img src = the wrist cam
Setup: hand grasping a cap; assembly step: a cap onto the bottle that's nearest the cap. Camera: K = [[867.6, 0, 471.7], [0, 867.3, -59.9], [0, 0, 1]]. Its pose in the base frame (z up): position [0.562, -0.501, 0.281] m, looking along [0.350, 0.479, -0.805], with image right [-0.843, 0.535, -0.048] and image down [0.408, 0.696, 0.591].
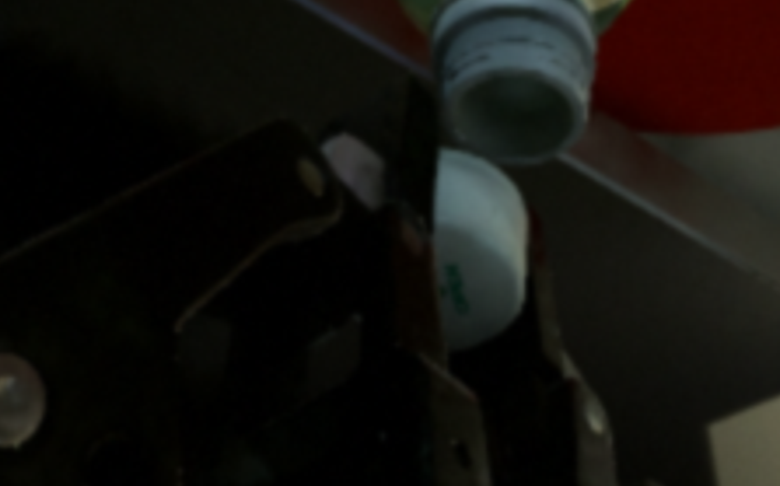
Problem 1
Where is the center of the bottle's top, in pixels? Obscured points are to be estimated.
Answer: (513, 119)

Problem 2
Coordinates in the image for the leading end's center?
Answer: (440, 212)

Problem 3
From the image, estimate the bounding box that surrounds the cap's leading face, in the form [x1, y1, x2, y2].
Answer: [356, 144, 526, 274]

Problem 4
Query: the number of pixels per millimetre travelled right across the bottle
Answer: 5.8

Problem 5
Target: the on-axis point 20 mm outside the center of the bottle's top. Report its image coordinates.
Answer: (512, 217)

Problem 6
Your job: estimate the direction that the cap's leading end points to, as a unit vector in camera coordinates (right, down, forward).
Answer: [0.07, -0.44, 0.89]

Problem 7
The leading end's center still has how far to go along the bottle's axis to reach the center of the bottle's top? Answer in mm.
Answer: 10 mm

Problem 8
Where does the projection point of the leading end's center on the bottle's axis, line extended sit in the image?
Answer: (512, 164)

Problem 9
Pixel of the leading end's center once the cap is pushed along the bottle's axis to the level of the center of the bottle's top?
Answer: (445, 166)

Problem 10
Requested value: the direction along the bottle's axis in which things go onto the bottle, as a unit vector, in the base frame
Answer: [0.00, 0.00, -1.00]

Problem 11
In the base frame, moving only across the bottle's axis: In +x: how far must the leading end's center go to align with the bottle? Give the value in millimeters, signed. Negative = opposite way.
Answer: -17

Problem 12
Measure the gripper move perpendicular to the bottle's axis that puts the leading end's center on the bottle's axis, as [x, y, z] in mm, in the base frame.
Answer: [-17.4, -4.8, 0.0]

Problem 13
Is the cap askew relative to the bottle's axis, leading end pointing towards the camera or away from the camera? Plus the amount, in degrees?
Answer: away, 10°

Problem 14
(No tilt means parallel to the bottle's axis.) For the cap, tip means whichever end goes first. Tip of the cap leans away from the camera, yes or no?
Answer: Yes

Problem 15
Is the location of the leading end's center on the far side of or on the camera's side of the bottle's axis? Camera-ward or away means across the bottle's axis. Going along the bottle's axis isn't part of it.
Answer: far side

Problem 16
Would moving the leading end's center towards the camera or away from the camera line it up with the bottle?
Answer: towards

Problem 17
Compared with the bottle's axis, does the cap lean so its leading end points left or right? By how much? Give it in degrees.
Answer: right, 1°
